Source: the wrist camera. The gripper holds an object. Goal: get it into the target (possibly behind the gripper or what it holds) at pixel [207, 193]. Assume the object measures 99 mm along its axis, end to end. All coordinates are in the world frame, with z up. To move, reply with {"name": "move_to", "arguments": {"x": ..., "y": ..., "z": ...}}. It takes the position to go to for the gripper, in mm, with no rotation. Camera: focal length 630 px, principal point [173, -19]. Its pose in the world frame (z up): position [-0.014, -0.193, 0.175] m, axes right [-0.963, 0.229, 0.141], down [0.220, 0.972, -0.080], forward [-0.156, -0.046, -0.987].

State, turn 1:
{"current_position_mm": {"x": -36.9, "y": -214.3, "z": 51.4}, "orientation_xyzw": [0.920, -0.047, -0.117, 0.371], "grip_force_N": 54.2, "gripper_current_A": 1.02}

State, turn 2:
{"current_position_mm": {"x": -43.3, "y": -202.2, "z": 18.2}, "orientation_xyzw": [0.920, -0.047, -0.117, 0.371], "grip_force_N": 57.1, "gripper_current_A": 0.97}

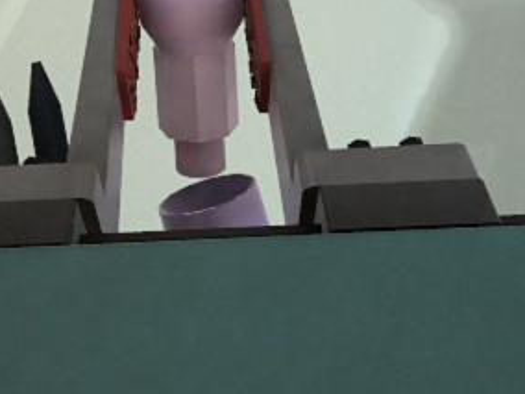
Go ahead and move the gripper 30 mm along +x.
{"name": "move_to", "arguments": {"x": -13.3, "y": -202.2, "z": 18.2}}

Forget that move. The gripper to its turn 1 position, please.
{"name": "move_to", "arguments": {"x": -36.9, "y": -214.3, "z": 51.4}}
